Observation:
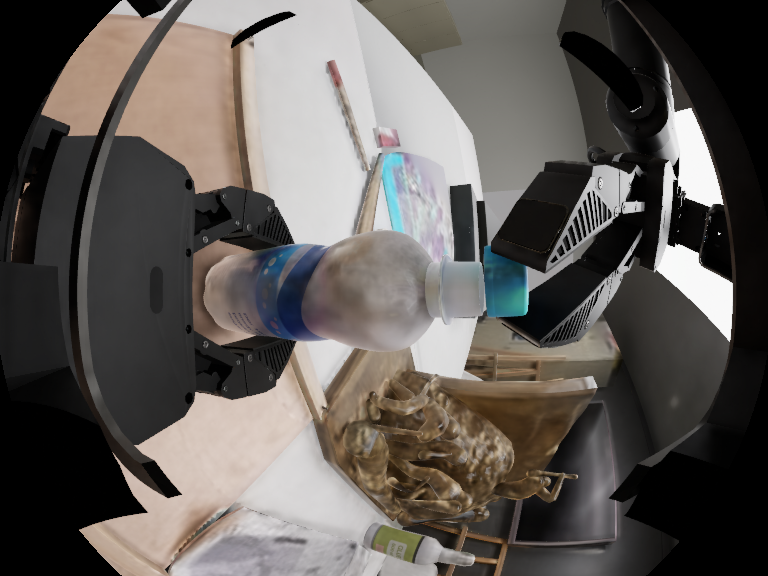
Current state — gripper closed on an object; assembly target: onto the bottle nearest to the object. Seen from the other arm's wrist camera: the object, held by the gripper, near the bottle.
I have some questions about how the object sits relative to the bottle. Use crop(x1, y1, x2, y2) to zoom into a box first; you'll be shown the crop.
crop(420, 220, 560, 360)
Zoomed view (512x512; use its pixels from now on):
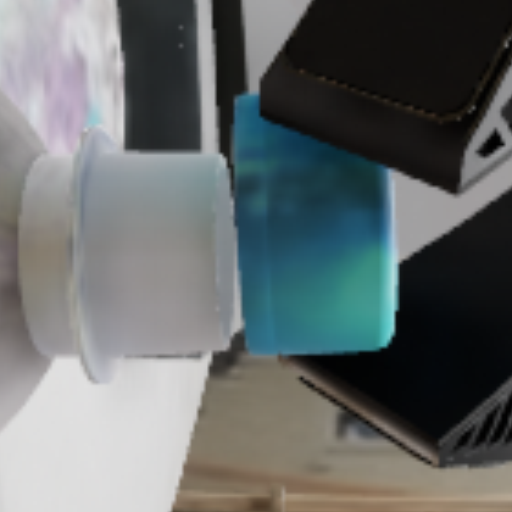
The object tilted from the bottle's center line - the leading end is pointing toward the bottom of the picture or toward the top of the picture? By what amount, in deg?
1° down
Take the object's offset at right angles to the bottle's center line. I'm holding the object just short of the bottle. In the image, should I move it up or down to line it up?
down
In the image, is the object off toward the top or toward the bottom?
Top
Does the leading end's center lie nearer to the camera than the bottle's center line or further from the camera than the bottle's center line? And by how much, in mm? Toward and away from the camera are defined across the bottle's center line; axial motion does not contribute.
Hard to tell from this view: probably between 21.0 mm nearer and 2.0 mm nearer. A closer look or another angle would help.
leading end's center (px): [247, 225]
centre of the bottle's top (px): [226, 252]
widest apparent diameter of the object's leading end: 261 px
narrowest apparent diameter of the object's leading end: 21 px
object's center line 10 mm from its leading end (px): [329, 221]
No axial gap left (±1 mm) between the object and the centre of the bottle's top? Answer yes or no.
no
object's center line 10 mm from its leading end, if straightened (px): [329, 222]
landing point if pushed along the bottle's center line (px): [220, 225]
